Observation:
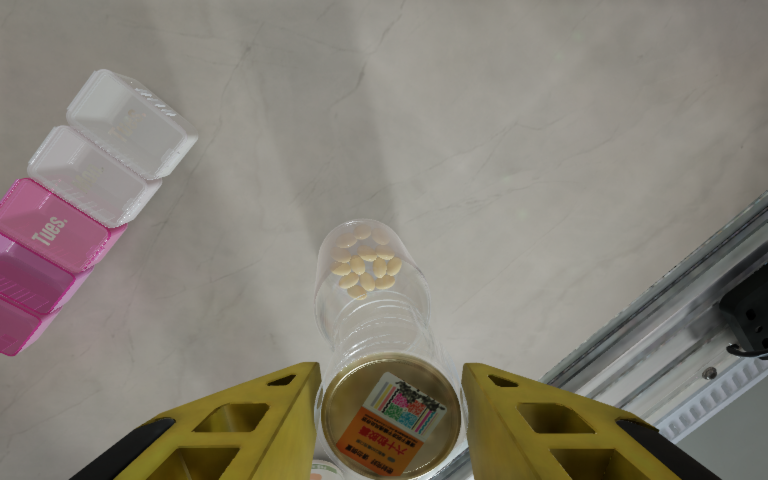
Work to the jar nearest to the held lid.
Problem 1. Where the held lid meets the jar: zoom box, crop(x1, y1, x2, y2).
crop(290, 250, 490, 450)
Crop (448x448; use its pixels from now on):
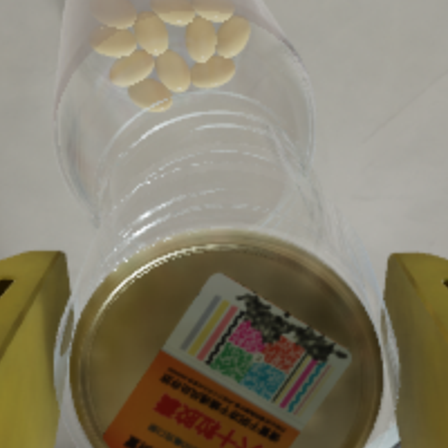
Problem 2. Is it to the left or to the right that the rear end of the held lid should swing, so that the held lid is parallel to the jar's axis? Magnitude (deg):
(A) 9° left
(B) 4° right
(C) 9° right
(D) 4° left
C
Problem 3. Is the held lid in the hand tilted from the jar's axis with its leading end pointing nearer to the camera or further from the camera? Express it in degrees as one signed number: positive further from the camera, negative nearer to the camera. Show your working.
If it were straight, the held lid would be seen about 43° from end-on
It's seen about 32° from end-on
Its rear end leans 43 - 32 = 11° nearer to the camera, so its leading end points further from the camera
Answer: 11
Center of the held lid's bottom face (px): (227, 302)
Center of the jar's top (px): (214, 241)
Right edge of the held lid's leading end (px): (374, 274)
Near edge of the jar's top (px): (191, 144)
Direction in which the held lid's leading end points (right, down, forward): [0.04, -0.13, 0.99]
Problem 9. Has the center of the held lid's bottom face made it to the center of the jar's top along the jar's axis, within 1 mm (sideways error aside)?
No
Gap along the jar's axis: 12.3 mm
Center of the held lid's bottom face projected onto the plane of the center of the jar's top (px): (212, 242)
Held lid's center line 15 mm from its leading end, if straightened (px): (250, 399)
